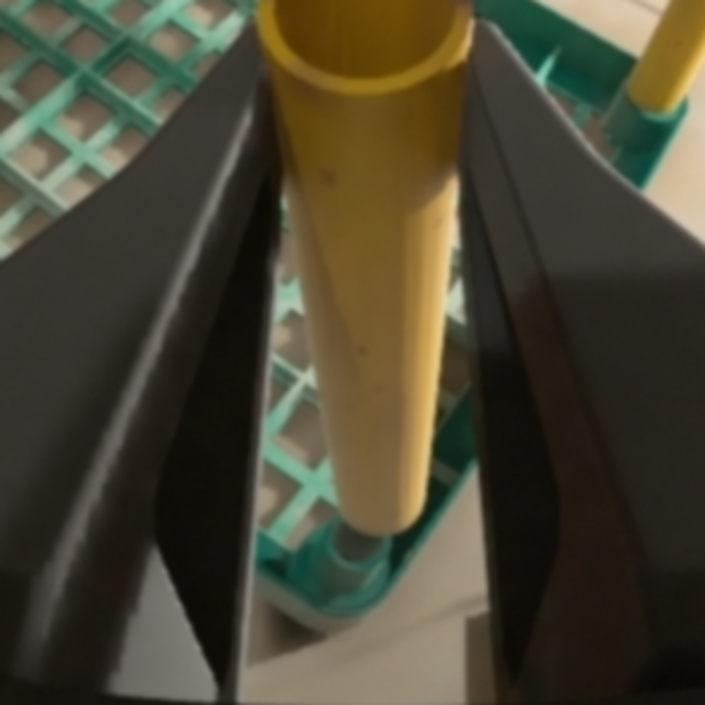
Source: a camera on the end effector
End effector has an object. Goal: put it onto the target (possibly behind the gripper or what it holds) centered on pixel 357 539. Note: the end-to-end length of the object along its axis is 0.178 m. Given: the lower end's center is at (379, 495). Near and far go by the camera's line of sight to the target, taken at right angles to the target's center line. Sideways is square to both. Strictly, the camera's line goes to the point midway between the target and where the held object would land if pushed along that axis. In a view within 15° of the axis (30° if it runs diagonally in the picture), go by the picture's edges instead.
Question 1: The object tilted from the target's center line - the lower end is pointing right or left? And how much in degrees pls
7 degrees right
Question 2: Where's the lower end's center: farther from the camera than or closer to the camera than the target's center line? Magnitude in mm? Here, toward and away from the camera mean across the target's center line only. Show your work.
Lower end at (379, 495), target at (357, 539)
Gap along the axis ≈ 11.5 mm
Pushed straight on, it lands at (370, 510)
Its miss has a component of 31.6 px farther from the camera
Scale that way ≈ 3.94 px/mm
Offset = 31.6 / 3.94 = 8.0 mm
Answer: 8.0 mm farther
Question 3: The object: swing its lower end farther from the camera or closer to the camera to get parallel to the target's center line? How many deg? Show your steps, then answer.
Lower end at (379, 495)
50 mm back along its center line: (378, 431)
If it were straight, that would be at (430, 409)
The difference has a component of 42.0 px closer to the camera
At about 4.73 px/mm, that's 42.0 / 4.73 = 8.9 mm
Its top leans asin(8.9 / 50) = 10° that way, so its lower end points farther from the camera
Answer: 10 degrees closer
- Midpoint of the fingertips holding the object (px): (369, 67)
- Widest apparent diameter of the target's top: 68 px
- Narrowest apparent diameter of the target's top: 61 px
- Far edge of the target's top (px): (374, 513)
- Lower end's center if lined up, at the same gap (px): (366, 525)
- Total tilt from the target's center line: 13 degrees
